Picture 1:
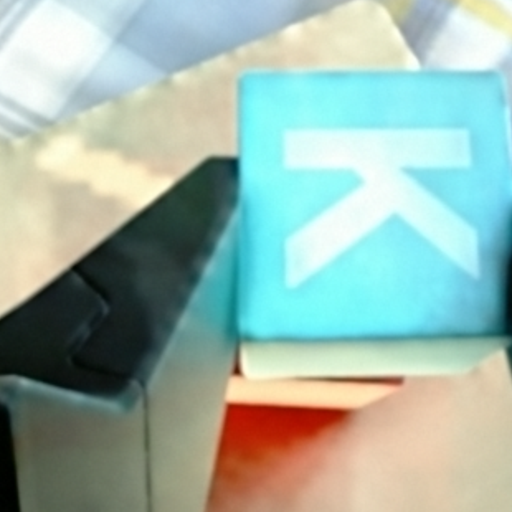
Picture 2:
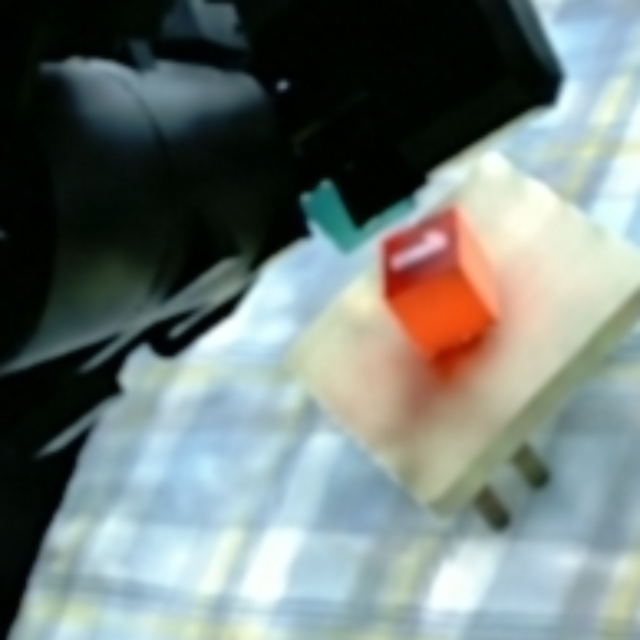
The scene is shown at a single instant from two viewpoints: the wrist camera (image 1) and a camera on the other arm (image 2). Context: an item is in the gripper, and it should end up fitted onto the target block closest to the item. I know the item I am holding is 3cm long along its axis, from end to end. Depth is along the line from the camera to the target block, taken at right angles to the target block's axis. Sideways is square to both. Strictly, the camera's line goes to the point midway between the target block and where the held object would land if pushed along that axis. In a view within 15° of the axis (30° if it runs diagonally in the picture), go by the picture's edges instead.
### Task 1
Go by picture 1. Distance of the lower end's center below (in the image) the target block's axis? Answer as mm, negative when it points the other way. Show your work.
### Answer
Lower end at (351, 265), target block at (317, 288)
Gap along the axis ≈ 27.2 mm
Pushed straight on, it lands at (309, 308)
Its miss has a component of 20.4 px down in the image
Scale that way ≈ 6.23 px/mm
Offset = 20.4 / 6.23 = 3.3 mm
So: 3.3
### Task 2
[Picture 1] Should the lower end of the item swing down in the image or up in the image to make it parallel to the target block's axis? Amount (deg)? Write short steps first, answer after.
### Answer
Lower end at (351, 265)
30 mm back along its center line: (379, 198)
If it were straight, that would be at (422, 193)
The difference has a component of 6.9 px down in the image
At about 9.17 px/mm, that's 6.9 / 9.17 = 0.8 mm
Its rear end leans asin(0.8 / 30) = 2° that way, so its lower end points up in the image
So: down, 2°
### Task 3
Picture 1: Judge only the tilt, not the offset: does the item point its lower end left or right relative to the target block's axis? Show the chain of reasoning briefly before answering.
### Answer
Lower end at (351, 265)
30 mm back along its center line: (379, 198)
If it were straight, that would be at (422, 193)
The difference has a component of 43.0 px left
At about 9.31 px/mm, that's 43.0 / 9.31 = 4.6 mm
Its rear end leans asin(4.6 / 30) = 9° that way, so its lower end points right
So: right
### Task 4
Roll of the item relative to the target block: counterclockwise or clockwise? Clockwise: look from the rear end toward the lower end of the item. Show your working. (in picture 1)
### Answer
Across its lower end, its midline runs from (242, 266) to (460, 263)
Matched to the target block, that would run from (242, 260) to (460, 269)
So it's rolled about 3° counterclockwise
So: counterclockwise
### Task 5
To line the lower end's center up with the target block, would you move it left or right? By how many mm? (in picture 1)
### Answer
right, 1.3 mm
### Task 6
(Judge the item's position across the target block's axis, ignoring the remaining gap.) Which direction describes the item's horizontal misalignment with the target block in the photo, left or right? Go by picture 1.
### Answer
Left
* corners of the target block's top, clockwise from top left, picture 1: (229, 191), (406, 207), (408, 386), (219, 377)
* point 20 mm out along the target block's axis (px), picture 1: (348, 255)
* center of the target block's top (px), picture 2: (418, 251)
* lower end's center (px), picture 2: (378, 201)
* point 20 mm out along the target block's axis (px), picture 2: (391, 208)
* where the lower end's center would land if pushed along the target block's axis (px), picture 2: (415, 259)
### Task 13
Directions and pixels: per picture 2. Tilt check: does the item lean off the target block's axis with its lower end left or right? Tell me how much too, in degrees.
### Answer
right, 9°
